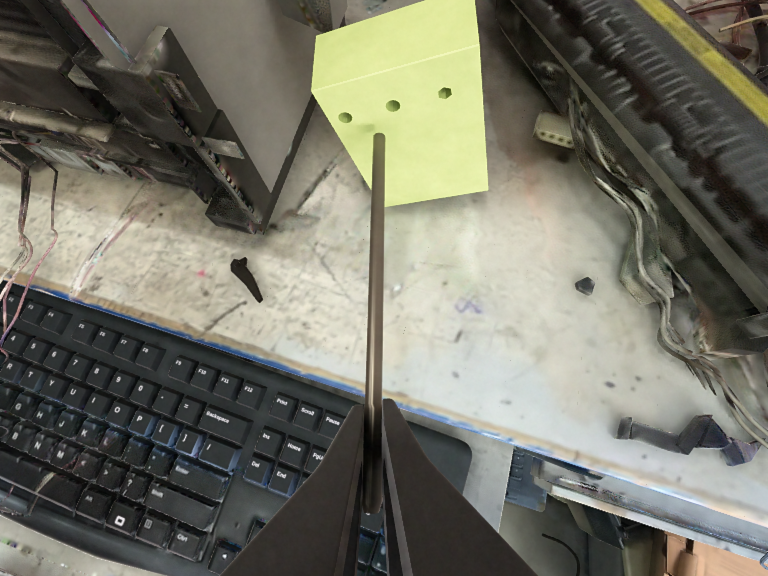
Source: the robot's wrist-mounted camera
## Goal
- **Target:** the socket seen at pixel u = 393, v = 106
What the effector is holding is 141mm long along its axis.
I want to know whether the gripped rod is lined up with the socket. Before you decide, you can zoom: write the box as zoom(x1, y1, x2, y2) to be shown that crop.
zoom(310, 50, 460, 200)
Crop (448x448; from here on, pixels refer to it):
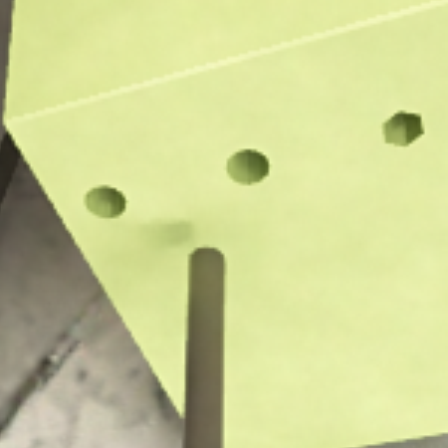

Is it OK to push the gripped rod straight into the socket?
Not yet. Swing the gripped rod's back end 4.1 deg to the far side, pivoting on its leading end. Shift the gripped rod 5.8 mm right and 9.6 mm to the near side. Then slide it straight in.
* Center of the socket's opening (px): (247, 167)
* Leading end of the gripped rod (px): (206, 261)
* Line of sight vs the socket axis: 44.6 deg
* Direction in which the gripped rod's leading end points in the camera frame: [0.01, -0.92, 0.38]
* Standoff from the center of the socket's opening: 7.7 mm
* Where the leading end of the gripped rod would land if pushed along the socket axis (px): (207, 218)
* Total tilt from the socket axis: 4.2 deg
